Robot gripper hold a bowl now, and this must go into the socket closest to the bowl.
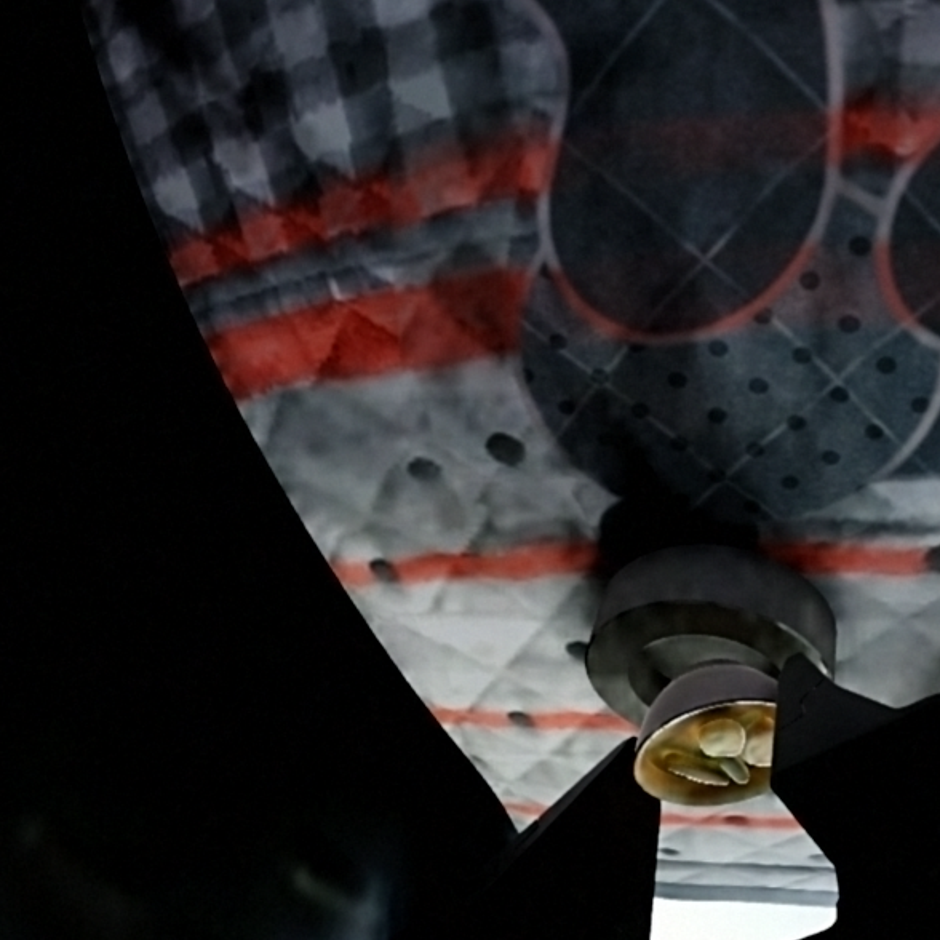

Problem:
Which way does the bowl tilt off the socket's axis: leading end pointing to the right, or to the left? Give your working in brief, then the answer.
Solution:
Leading end at (711, 688)
20 mm back along its center line: (727, 758)
If it were straight, that would be at (699, 760)
The difference has a component of 26.8 px to the right
At about 4.49 px/mm, that's 26.8 / 4.49 = 6.0 mm
Its tail end leans asin(6.0 / 20) = 17° that way, so its leading end points to the left
Answer: Left
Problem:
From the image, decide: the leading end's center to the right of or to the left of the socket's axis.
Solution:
Right
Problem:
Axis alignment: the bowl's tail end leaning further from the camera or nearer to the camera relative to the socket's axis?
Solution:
Nearer
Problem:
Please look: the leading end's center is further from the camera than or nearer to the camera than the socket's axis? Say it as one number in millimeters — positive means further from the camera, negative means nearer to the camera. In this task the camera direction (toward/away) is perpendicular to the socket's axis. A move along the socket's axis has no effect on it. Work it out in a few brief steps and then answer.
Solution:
Leading end at (711, 688), socket at (707, 686)
Gap along the axis ≈ 4.6 mm
Pushed straight in, it lands at (714, 672)
Its miss has a component of 14.6 px nearer to the camera
Scale that way ≈ 2.37 px/mm
Offset = 14.6 / 2.37 = 6.2 mm
Answer: -6.2
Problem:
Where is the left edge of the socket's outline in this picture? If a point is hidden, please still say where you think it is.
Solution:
(627, 672)
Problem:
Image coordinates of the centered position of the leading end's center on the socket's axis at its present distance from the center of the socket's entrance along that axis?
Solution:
(704, 701)
